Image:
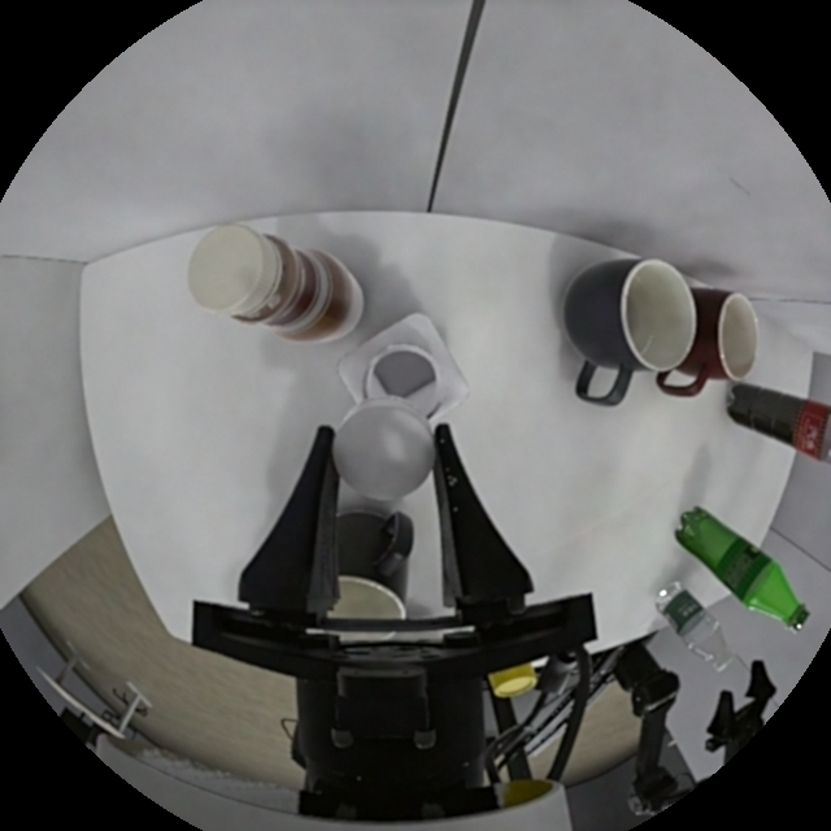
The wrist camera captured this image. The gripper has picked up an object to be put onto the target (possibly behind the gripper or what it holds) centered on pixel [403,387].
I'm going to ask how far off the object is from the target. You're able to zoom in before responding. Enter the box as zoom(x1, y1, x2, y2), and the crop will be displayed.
zoom(230, 310, 540, 620)
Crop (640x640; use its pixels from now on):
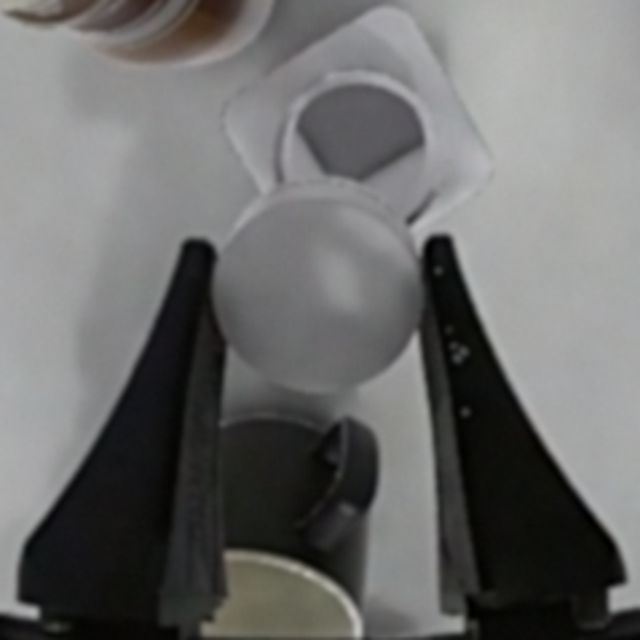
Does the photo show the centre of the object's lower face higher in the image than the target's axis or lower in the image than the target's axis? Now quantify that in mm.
lower, 23.0 mm
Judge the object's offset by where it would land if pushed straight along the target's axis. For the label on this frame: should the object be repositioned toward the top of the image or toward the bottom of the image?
Top
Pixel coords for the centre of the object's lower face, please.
(321, 271)
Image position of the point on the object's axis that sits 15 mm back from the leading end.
(317, 298)
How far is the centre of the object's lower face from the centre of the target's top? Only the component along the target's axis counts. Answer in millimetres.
Unclear when looking along the axis: about 0 to 10 mm. A side view would help.
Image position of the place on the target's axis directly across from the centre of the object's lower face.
(359, 163)
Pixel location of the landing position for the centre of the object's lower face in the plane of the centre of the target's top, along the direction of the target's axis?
(322, 265)
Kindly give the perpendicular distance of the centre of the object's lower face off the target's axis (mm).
24.4 mm
